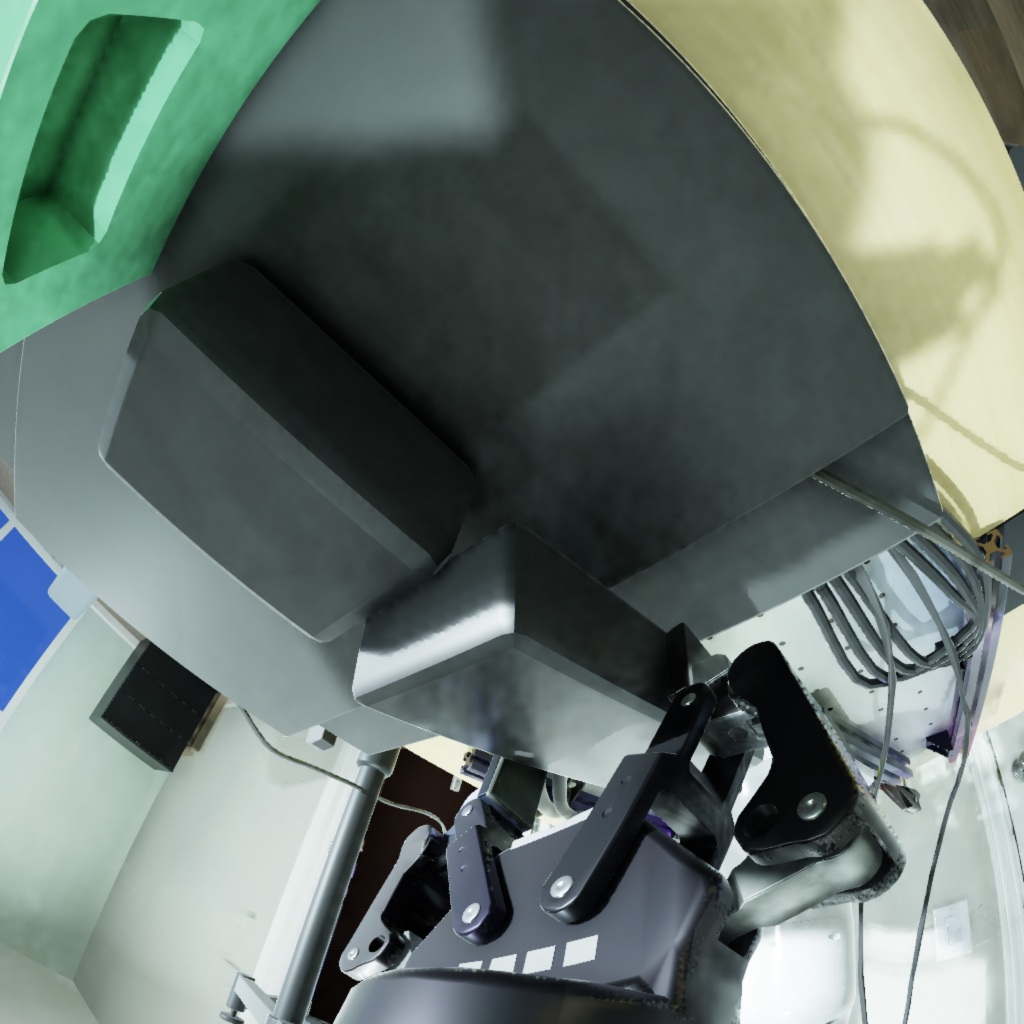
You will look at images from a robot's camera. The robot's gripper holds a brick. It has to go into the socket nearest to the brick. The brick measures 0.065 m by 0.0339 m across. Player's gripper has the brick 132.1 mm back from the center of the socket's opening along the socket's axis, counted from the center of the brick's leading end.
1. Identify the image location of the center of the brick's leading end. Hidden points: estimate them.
(420, 615)

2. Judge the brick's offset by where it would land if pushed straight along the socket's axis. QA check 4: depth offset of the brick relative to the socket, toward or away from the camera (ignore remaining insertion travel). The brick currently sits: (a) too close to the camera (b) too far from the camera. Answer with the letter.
b

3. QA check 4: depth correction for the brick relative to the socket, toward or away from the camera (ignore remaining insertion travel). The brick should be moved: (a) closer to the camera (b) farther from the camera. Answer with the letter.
a

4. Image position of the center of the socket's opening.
(89, 153)

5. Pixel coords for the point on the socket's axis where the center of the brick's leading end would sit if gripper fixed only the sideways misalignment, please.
(520, 556)

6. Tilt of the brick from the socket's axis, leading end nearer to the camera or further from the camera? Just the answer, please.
nearer

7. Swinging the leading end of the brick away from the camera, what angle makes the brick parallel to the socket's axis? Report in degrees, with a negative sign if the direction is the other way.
10

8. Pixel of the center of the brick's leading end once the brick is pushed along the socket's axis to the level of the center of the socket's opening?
(50, 274)

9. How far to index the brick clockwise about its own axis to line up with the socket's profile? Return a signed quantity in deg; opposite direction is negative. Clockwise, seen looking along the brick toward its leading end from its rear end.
-1

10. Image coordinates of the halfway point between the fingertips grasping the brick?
(603, 690)

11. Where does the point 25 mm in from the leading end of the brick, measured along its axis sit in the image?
(489, 652)

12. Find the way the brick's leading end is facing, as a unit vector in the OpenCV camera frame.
[-0.68, -0.52, -0.52]

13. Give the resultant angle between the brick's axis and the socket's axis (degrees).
12
